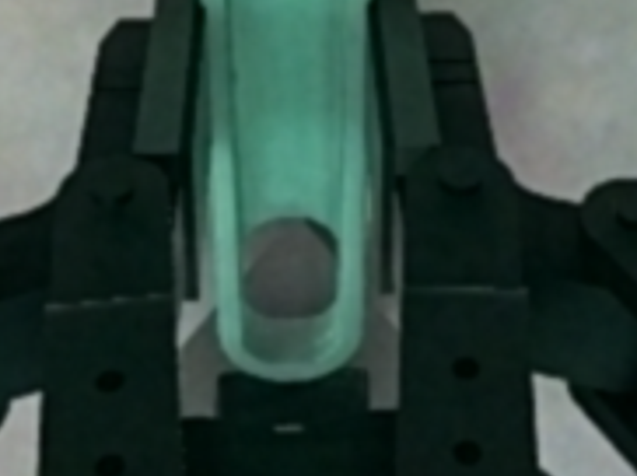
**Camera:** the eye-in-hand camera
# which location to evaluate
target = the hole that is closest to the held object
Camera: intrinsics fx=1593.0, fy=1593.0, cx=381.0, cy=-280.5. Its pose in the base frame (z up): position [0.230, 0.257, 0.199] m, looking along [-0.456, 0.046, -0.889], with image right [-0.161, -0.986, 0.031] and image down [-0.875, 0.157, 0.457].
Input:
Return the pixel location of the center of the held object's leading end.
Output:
[291, 360]
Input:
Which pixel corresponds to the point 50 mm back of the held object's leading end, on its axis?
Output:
[287, 93]
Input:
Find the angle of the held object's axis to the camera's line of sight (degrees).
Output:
41.8°
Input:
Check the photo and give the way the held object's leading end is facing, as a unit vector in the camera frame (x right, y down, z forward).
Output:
[-0.01, 0.90, 0.44]
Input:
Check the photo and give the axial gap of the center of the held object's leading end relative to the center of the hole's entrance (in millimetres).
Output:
1.8 mm
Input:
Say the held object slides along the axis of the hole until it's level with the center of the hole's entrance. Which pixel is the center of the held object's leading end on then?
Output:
[292, 368]
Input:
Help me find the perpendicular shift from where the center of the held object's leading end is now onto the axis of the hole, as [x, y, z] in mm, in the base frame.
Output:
[0.0, -0.1, 5.1]
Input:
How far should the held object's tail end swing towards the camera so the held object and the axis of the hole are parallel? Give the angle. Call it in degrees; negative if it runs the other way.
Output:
0.8
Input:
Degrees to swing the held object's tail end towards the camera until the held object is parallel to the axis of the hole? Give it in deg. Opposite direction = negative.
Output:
0.8
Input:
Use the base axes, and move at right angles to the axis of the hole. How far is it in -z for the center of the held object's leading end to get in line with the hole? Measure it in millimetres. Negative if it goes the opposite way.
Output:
-5.1
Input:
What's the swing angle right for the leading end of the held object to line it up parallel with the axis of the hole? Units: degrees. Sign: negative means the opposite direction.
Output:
1.4
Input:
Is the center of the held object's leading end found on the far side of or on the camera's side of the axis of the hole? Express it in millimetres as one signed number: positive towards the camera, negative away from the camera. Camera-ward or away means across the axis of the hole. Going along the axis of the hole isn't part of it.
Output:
-5.1
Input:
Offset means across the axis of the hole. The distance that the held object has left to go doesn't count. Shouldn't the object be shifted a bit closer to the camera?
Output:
Yes
